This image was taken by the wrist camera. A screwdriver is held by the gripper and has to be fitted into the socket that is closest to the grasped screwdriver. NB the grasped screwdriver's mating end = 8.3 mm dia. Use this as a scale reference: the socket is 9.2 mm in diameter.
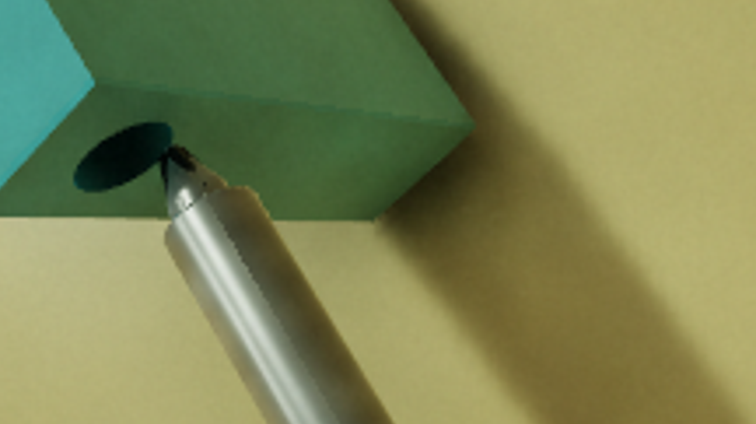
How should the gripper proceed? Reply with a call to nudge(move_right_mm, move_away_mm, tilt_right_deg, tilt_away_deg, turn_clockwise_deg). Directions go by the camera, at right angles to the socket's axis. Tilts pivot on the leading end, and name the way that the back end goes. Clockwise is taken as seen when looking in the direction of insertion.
nudge(-3.5, 2.2, 1, 1, 0)
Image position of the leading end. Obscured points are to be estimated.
(168, 148)
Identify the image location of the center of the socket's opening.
(123, 157)
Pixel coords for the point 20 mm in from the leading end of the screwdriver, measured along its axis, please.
(288, 350)
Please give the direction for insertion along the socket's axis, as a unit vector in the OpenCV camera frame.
[-0.51, -0.79, 0.33]
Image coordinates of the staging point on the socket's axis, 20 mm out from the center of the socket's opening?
(242, 356)
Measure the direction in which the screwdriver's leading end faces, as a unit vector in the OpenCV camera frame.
[-0.50, -0.79, 0.36]
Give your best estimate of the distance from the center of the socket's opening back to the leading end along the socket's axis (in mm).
2.4 mm
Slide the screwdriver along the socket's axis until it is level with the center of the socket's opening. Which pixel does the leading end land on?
(154, 125)
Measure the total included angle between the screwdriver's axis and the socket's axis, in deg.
1.4°
